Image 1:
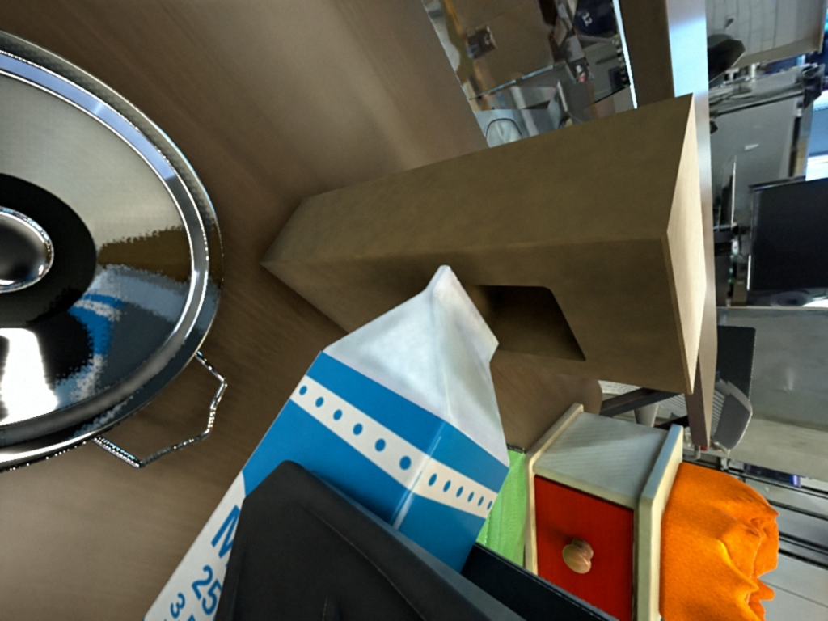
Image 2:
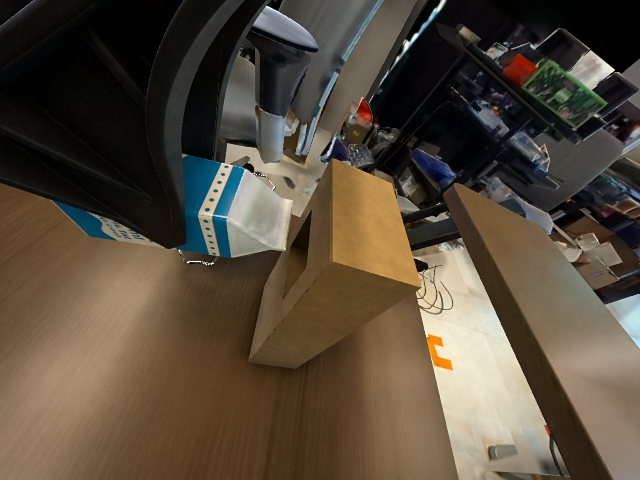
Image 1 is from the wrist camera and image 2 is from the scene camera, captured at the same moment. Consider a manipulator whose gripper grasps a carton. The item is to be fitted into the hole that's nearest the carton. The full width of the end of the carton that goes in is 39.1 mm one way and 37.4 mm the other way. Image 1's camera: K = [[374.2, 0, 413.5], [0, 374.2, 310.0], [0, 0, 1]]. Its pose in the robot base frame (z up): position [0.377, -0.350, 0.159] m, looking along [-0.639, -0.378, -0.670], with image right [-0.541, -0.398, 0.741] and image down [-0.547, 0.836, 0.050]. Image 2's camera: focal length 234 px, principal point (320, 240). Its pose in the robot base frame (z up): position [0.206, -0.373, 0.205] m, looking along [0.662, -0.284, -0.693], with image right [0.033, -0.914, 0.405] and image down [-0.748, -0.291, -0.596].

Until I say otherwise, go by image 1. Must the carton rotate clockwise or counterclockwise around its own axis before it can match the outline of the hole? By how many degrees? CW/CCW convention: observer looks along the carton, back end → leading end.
counterclockwise, 7°
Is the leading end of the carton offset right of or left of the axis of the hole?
left
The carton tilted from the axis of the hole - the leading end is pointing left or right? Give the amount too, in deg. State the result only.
right, 7°
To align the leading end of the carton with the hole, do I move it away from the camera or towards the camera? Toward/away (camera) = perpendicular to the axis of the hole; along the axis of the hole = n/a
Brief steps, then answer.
Image 1: leading end at (474, 306), hole at (506, 323)
Image 2: leading end at (290, 224), hole at (296, 254)
Let g be the gap along the axis, d the offset away from image 1's camera, and s the offset to the right in image 1
s ≈ -9.7 mm
In image 1 it looks -1.3 mm out along the axis: 0.9 g + 0.43 d + 0.02 s = -1.3
In image 2 it looks -16.5 mm across the axis (down is positive): 1.0 d - 0.07 s = -16.5
Solving: g = 7.0 mm, d = -17.2 mm
Answer: away
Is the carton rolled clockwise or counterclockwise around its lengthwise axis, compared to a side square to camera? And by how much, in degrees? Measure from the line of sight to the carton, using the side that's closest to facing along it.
counterclockwise, 33°
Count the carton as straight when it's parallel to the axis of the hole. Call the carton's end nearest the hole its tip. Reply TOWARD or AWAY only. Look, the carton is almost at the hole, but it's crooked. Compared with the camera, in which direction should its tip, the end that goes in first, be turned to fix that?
AWAY
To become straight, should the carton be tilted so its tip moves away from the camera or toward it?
It should be tilted so its tip moves away from the camera.
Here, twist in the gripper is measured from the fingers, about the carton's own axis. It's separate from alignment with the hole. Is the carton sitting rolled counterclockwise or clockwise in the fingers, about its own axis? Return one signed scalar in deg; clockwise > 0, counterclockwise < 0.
7
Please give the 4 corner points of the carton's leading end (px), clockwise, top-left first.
(440, 263), (451, 265), (501, 340), (492, 337)
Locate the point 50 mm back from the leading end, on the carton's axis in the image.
(373, 487)
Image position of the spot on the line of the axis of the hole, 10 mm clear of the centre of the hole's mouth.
(495, 351)
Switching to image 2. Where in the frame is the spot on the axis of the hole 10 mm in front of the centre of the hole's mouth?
(279, 249)
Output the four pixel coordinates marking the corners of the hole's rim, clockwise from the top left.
(312, 207), (307, 266), (281, 301), (290, 246)
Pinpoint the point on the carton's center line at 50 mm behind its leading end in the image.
(202, 207)
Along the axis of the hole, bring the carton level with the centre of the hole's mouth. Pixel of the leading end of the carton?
(300, 227)
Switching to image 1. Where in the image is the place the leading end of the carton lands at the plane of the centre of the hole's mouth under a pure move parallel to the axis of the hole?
(483, 285)
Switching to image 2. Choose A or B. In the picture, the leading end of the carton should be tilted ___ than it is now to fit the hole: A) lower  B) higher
A
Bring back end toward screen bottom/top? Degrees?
Toward screen top, 7°
